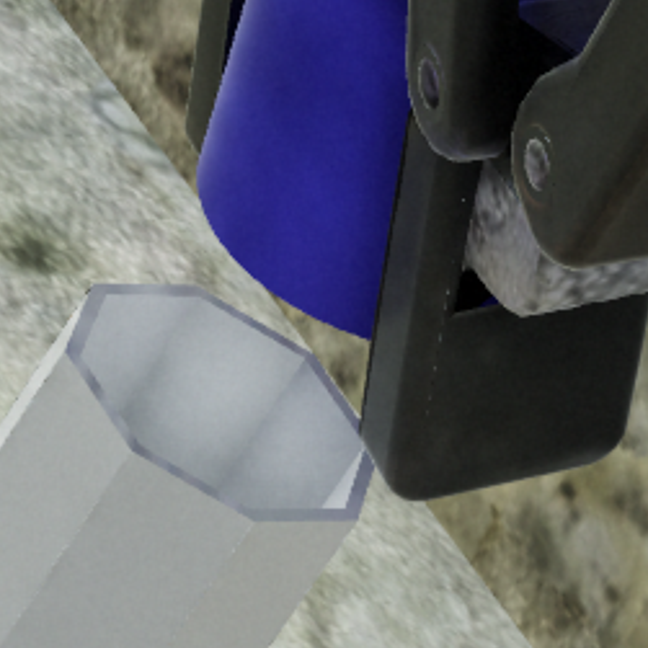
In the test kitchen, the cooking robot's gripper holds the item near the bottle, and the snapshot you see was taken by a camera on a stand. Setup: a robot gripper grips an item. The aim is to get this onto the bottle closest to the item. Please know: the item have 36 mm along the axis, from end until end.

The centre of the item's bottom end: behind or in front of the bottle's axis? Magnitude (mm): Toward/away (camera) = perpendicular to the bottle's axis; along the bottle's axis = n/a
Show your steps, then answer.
Leading end at [408, 215], bottle at [225, 401]
Gap along the axis ≈ 21.4 mm
Pushed straight on, it lands at [285, 398]
Its miss has a component of 35.0 px away from the viewer
Scale that way ≈ 6.08 px/mm
Offset = 35.0 / 6.08 = 5.8 mm
So: behind, 5.8 mm
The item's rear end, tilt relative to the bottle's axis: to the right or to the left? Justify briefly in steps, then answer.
Leading end at [408, 215]
10 mm back along its center line: [437, 121]
If it were straight, that would be at [467, 127]
The difference has a component of 28.4 px to the left
At about 12.15 px/mm, that's 28.4 / 12.15 = 2.3 mm
Its rear end leans asin(2.3 / 10) = 13° that way, so its leading end points to the right
So: left
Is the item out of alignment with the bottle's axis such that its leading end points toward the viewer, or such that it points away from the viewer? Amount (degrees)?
away, 8 degrees
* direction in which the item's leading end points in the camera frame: [-0.28, 0.76, 0.59]
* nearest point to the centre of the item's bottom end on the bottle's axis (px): [349, 216]
